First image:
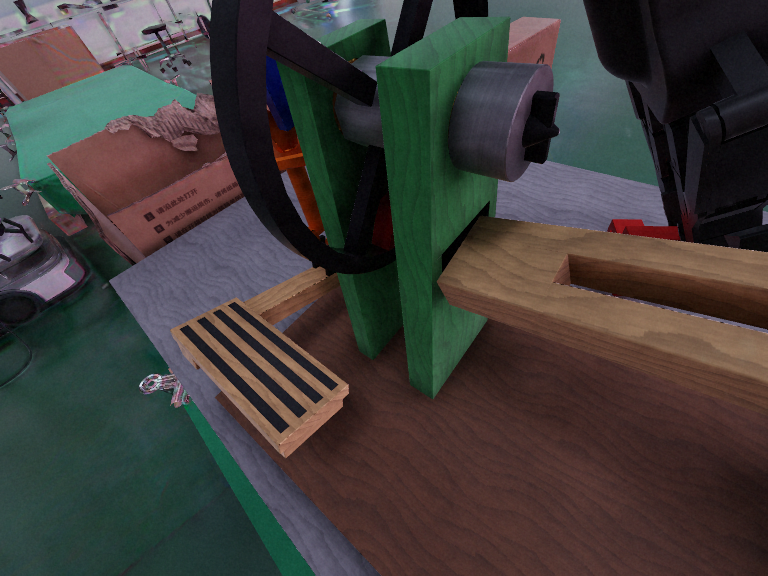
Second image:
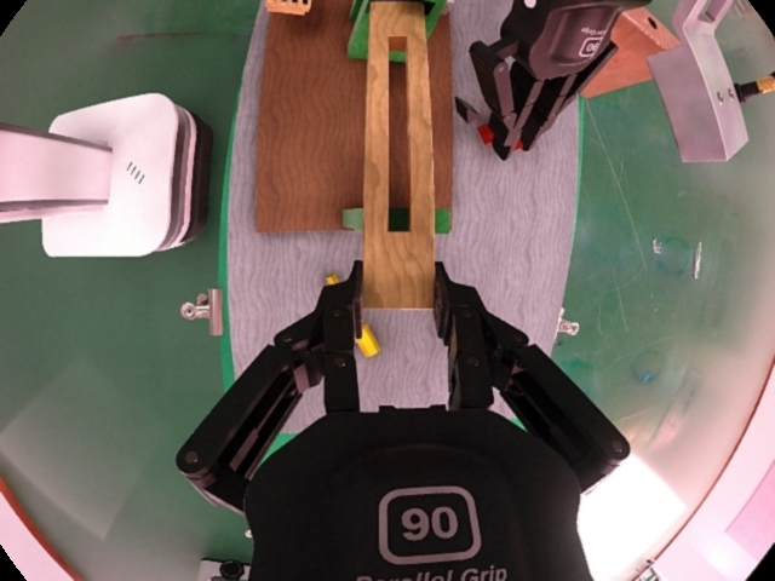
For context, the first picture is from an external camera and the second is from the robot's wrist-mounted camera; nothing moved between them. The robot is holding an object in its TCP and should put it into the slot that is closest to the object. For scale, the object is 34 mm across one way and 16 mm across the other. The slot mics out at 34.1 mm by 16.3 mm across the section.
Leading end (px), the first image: (463, 259)
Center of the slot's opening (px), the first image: (467, 243)
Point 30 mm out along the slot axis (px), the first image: (543, 270)
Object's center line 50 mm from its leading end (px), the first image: (610, 294)
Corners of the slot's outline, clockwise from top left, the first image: (489, 201), (486, 233), (443, 285), (442, 254)
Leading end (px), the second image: (396, 9)
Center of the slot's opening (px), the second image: (406, 5)
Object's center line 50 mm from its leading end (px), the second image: (397, 59)
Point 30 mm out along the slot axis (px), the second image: (406, 39)
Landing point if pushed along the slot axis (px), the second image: (396, 6)
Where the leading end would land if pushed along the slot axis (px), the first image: (459, 258)
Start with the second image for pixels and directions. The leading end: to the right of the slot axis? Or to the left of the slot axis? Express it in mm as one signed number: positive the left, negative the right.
6.4
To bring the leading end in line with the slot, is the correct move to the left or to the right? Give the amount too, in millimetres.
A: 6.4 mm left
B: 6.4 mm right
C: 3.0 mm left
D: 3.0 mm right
B
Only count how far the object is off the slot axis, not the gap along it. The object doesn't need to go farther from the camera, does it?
No, it doesn't.
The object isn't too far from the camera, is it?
Yes, it is.
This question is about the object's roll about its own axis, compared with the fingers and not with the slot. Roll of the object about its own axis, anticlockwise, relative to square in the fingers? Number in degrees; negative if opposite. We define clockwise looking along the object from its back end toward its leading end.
2
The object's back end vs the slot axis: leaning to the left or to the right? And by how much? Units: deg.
Right, 1°
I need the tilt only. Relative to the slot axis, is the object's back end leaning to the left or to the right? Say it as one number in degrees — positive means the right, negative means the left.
1
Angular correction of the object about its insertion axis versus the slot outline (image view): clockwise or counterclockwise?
clockwise
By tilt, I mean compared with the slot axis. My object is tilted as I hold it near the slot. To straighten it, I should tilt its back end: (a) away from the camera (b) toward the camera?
a
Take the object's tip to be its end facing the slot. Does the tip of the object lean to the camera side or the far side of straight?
It leans to the far side, by 13°.
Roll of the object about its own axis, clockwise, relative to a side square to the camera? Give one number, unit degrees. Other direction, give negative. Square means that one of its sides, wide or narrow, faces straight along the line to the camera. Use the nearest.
1
